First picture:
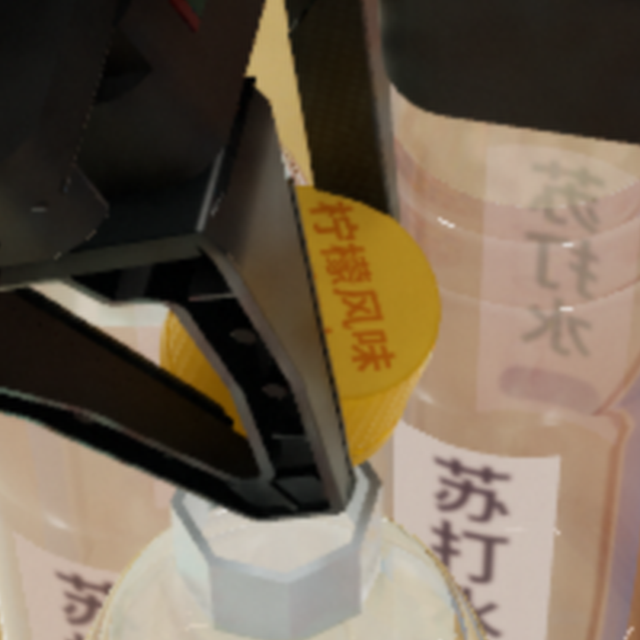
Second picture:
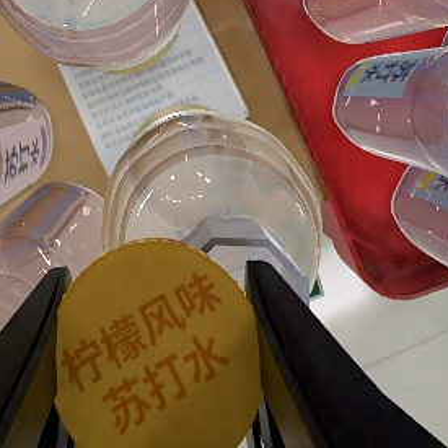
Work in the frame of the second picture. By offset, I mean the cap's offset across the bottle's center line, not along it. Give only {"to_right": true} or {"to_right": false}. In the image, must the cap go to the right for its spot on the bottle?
{"to_right": true}

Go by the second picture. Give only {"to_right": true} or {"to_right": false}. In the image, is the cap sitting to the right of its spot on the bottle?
{"to_right": false}

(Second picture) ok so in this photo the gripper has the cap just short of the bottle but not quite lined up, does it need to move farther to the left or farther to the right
farther to the right

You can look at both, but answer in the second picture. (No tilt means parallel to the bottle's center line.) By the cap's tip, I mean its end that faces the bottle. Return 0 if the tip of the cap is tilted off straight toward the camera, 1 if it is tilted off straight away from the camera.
1
